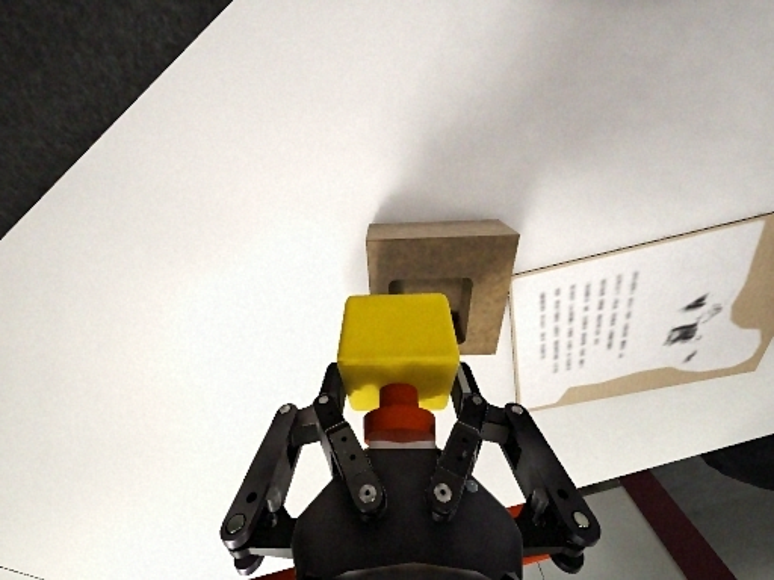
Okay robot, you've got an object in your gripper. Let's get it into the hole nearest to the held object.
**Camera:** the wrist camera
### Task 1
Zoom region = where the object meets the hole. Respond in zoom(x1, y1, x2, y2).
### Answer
zoom(210, 160, 540, 490)
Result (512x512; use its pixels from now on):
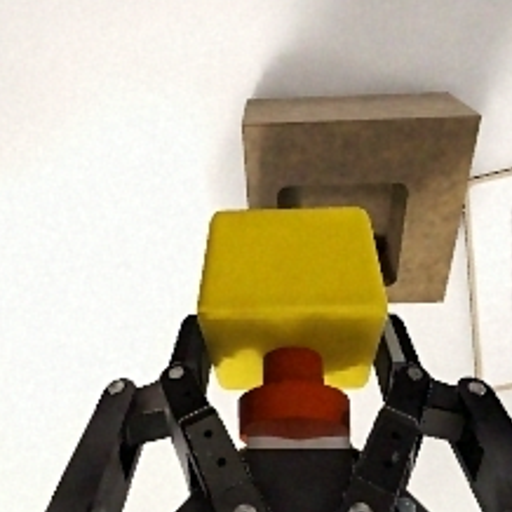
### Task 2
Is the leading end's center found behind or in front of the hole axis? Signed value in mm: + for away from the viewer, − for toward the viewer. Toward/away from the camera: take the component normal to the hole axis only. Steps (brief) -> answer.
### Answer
Leading end at [289, 252], hole at [340, 239]
Gap along the axis ≈ 30.8 mm
Pushed straight in, it lands at [287, 220]
Its miss has a component of 27.1 px toward the viewer
Scale that way ≈ 1.49 px/mm
Offset = 27.1 / 1.49 = 18.2 mm
Answer: -18.2
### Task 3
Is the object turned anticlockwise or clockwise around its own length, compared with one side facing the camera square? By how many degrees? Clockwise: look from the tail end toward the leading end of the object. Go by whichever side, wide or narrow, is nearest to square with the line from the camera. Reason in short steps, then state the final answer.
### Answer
Across its leading end, its midline runs from [223, 254] to [355, 251]
Square to the camera, that would run from [223, 254] to [355, 251]
So it's rolled about 0°
Answer: 0°
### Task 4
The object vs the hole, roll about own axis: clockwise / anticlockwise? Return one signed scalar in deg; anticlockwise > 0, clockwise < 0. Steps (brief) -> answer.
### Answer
Across its leading end, its midline runs from [223, 254] to [355, 251]
Matched to the hole, that would run from [223, 254] to [355, 251]
So it's rolled about 0°
Answer: 0
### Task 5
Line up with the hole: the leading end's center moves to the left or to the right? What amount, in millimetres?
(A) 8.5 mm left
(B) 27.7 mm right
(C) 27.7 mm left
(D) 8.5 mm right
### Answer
B
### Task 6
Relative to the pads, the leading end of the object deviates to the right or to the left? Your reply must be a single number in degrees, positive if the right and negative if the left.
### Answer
0
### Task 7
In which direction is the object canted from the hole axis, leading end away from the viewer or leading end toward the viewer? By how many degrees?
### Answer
toward, 16°
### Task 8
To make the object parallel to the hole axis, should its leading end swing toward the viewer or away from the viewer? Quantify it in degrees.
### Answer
away, 16°
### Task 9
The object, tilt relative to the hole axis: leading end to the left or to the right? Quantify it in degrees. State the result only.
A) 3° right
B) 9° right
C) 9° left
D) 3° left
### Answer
A
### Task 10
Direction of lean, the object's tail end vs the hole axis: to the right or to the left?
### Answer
left
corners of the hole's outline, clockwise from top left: [276, 186], [409, 182], [395, 286], [280, 289]
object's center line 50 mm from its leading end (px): [292, 348]
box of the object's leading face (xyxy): [214, 204, 363, 291]
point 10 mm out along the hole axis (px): [342, 250]
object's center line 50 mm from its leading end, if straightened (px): [294, 327]
